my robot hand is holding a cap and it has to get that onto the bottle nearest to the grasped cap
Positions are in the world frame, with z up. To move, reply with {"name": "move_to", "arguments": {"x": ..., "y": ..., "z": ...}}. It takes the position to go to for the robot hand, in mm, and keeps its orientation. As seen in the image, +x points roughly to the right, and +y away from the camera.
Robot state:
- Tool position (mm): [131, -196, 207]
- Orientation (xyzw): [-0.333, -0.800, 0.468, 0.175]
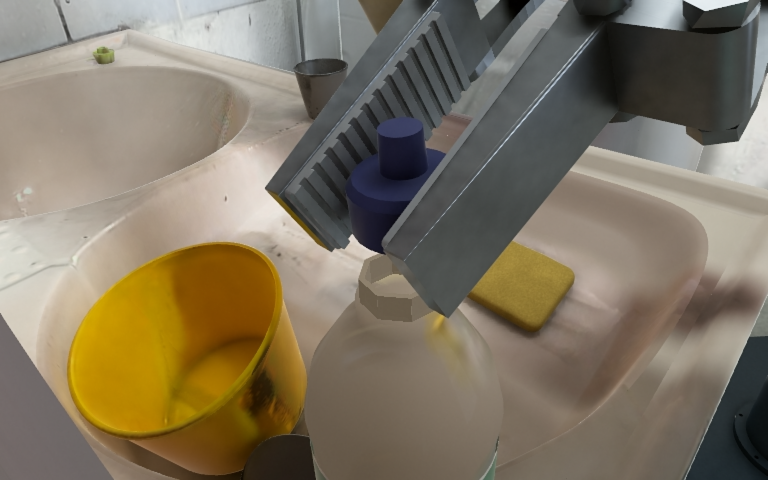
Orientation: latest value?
[-0.333, -0.800, 0.468, 0.175]
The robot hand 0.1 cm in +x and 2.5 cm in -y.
{"name": "move_to", "arguments": {"x": 132, "y": -221, "z": 207}}
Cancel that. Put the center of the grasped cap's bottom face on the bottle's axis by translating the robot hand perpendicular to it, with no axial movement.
{"name": "move_to", "arguments": {"x": 129, "y": -195, "z": 207}}
